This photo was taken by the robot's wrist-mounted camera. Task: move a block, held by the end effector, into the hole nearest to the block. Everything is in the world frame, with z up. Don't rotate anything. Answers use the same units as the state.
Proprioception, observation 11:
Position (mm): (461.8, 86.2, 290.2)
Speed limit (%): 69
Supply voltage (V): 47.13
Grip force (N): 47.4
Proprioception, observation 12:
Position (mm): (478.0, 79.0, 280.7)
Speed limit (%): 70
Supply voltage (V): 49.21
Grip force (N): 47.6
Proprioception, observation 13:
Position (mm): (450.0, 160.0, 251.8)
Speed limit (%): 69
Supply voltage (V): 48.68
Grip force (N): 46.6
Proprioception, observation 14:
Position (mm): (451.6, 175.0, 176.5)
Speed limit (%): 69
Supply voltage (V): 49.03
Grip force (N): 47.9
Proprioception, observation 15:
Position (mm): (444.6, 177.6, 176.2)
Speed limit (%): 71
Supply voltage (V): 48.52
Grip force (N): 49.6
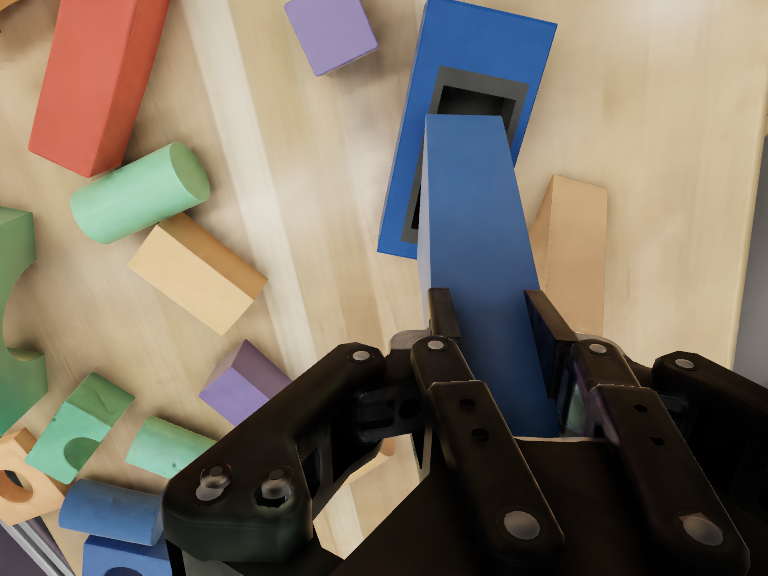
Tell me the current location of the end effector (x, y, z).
(444.6, 177.6, 176.2)

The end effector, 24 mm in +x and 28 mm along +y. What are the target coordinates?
(468.6, 205.6, 176.2)

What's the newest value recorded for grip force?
49.6 N

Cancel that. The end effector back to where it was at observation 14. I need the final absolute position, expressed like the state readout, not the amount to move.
(451.6, 175.0, 176.5)
